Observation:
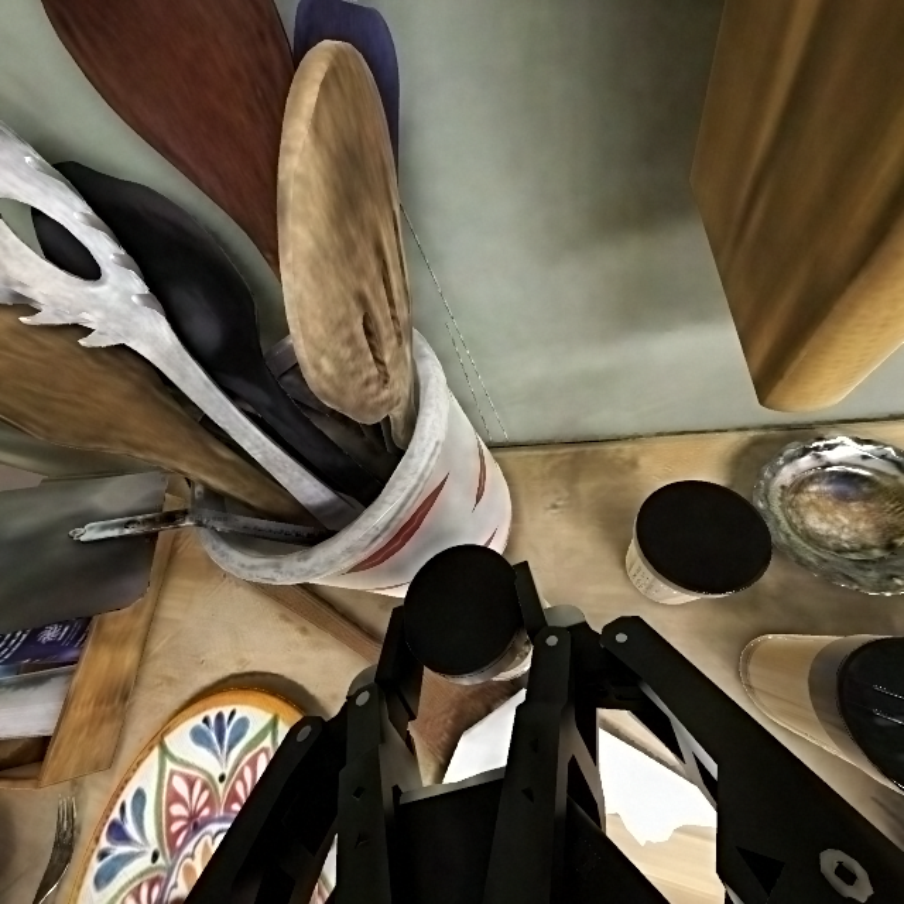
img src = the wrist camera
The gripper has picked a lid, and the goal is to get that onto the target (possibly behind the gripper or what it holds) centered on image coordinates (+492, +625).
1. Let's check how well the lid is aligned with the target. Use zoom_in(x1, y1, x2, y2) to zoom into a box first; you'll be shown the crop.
zoom_in(400, 510, 600, 710)
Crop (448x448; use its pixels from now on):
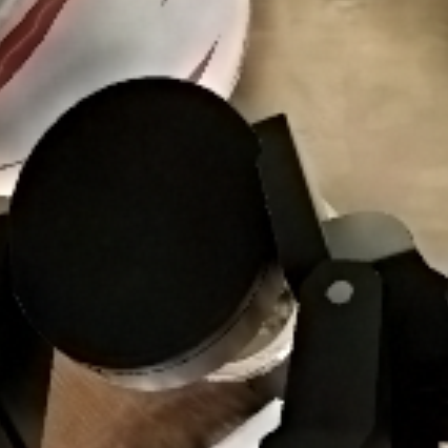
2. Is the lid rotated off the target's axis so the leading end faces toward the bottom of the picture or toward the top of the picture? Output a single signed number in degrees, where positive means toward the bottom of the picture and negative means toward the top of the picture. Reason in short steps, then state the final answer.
Leading end at x=156, y=231
10 mm back along its center line: x=137, y=211
If it were straight, that would be at x=139, y=229
The difference has a component of 18.4 px toward the top of the picture
At about 6.13 px/mm, that's 18.4 / 6.13 = 3.0 mm
Its back end leans asin(3.0 / 10) = 17° that way, so its leading end points toward the bottom of the picture
Answer: 17
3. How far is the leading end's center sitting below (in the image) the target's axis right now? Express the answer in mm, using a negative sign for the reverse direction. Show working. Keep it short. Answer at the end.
Leading end at x=156, y=231, target at x=206, y=257
Gap along the axis ≈ 35.0 mm
Pushed straight on, it lands at x=204, y=235
Its miss has a component of 21.2 px toward the top of the picture
Scale that way ≈ 4.96 px/mm
Offset = 21.2 / 4.96 = 4.3 mm
Answer: -4.3
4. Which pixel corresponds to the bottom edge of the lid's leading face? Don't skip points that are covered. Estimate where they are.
x=143, y=390
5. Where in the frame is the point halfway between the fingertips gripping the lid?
x=153, y=197
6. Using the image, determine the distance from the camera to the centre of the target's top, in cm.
19.8 cm
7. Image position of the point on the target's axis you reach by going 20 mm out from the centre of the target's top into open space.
x=181, y=256
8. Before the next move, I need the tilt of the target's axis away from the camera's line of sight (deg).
15°
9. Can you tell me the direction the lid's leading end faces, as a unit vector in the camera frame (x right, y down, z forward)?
[0.37, 0.66, 0.66]
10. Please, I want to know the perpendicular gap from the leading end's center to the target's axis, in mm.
4.3 mm
